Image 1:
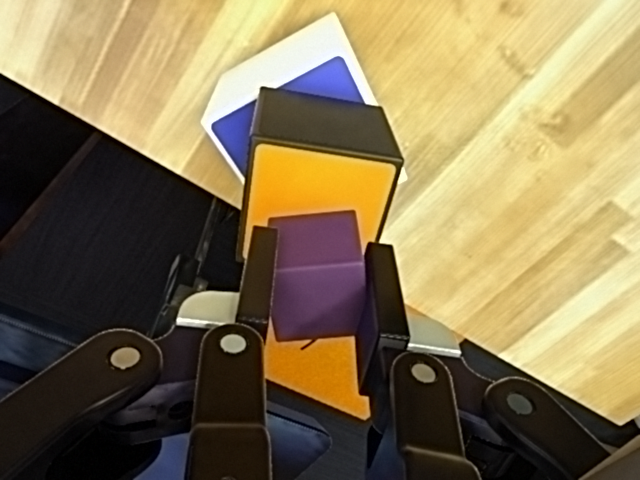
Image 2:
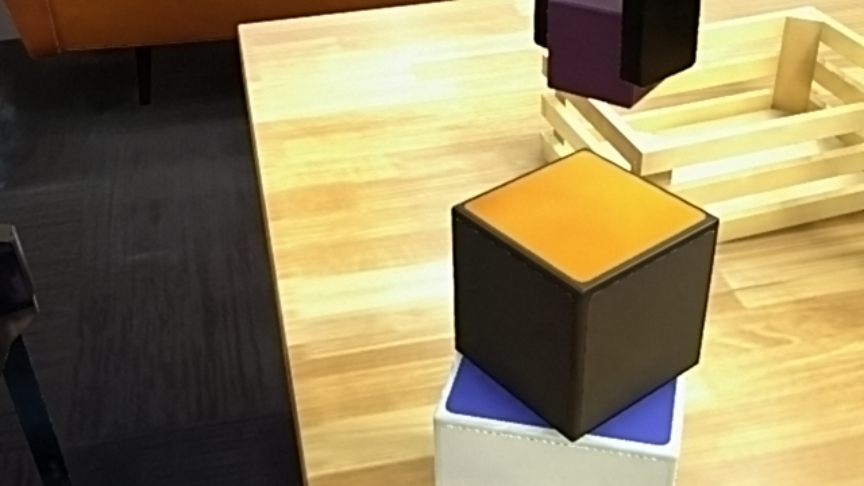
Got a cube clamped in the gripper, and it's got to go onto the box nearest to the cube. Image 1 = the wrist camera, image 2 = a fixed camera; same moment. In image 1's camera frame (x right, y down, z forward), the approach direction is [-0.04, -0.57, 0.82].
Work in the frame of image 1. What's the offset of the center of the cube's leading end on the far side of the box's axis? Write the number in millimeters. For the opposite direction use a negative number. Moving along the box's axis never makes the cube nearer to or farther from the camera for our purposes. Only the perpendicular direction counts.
-10.6
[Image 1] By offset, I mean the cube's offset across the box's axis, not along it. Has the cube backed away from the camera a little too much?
No
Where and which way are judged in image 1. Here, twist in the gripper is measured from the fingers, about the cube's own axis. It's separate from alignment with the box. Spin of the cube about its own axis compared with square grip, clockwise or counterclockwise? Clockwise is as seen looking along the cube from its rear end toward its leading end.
counterclockwise
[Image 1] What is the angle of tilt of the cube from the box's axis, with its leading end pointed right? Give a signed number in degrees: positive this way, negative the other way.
+1
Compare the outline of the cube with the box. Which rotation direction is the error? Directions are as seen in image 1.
Counterclockwise
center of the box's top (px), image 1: [315, 214]
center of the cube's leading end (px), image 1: [316, 247]
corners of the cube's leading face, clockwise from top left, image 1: [267, 215], [356, 207], [360, 277], [279, 284]
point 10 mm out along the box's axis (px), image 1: [316, 229]
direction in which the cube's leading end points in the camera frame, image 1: [-0.02, -0.57, 0.82]
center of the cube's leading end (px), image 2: [610, 81]
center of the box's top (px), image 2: [583, 210]
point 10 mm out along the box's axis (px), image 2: [585, 180]
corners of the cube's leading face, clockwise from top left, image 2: [545, 88], [591, 55], [674, 74], [630, 111]
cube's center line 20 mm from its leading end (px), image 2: [613, 10]
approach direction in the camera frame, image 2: [0.03, 0.82, 0.57]
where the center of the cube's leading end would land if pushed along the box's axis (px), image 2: [602, 194]
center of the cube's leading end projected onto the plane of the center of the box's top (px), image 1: [312, 189]
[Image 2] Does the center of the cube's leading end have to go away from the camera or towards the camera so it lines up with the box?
towards
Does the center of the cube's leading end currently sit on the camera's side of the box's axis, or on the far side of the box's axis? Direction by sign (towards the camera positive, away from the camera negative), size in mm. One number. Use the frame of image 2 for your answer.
-9.3
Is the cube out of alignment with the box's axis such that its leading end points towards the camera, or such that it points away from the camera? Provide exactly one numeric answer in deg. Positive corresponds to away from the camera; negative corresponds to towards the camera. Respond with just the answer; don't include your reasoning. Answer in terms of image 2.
0
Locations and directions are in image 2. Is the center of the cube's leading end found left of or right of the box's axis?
right
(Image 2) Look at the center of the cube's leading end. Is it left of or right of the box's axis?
right
